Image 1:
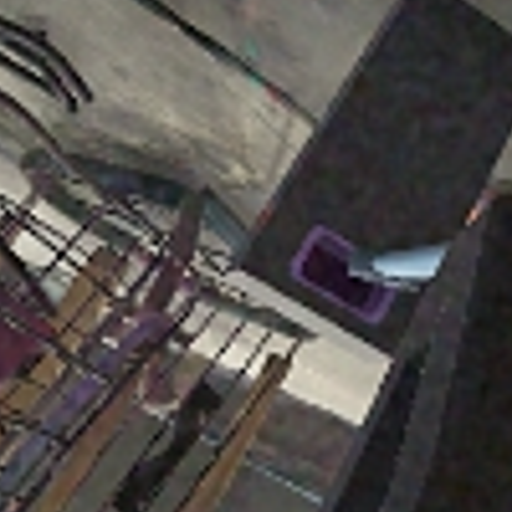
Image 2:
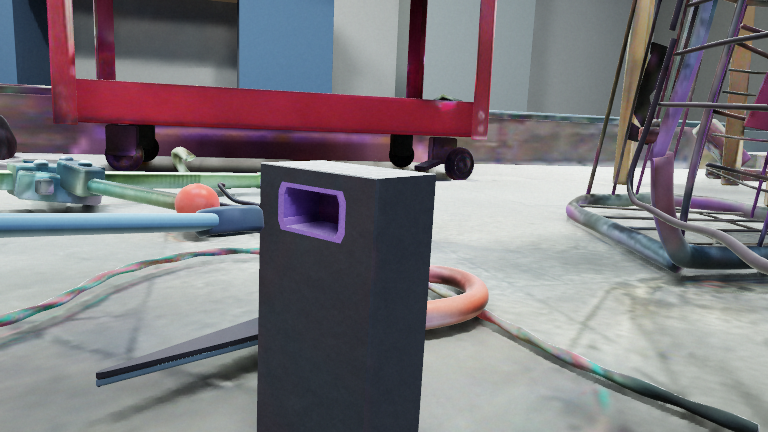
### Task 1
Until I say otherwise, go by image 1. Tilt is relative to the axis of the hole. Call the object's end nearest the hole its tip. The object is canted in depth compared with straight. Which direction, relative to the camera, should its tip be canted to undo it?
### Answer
Toward the camera
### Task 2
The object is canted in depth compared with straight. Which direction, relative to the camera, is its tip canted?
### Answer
Away from the camera
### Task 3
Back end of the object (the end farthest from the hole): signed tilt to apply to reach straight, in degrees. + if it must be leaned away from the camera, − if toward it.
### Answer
6°
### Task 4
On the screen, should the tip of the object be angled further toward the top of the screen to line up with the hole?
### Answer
No
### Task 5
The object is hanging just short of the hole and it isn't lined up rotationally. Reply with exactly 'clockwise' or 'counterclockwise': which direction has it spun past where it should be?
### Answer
counterclockwise
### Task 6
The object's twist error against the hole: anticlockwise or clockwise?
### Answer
The twist error is anticlockwise.
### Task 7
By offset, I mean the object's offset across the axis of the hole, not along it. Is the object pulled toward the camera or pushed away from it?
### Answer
pushed
